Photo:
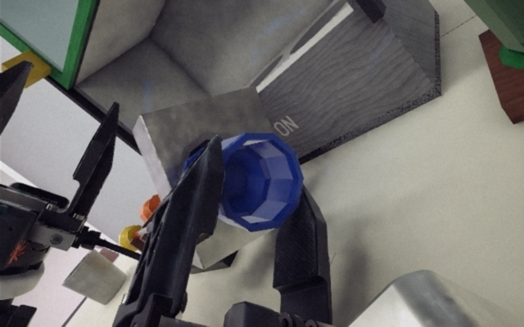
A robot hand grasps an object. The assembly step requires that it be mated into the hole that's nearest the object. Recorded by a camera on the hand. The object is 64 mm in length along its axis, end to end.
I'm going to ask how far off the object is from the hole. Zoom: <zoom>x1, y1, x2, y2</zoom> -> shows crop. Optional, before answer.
<zoom>120, 120, 290, 290</zoom>
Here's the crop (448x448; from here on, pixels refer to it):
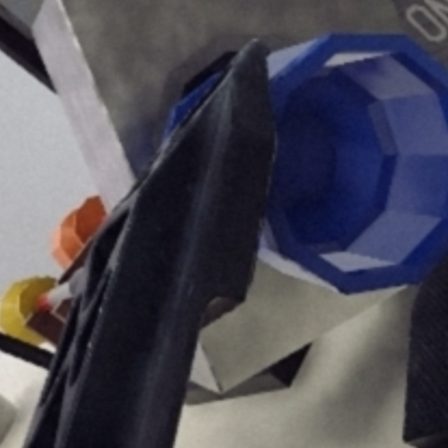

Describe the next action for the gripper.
Tilt the object's back end 6° up in the image and 2° farther from the camera, pivoting on its leading end. Shift the object 5 mm up in the image and 7 mm farther from the camera. Then push it straight in.

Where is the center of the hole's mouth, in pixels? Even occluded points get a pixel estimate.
(260, 134)

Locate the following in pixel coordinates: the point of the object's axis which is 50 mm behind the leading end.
(341, 160)

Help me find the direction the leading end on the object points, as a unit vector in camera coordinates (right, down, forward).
[-0.49, 0.05, 0.87]

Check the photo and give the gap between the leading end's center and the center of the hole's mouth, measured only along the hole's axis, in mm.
5 mm

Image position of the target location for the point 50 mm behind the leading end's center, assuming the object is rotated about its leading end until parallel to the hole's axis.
(340, 130)

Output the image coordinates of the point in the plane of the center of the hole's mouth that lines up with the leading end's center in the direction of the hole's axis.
(240, 161)
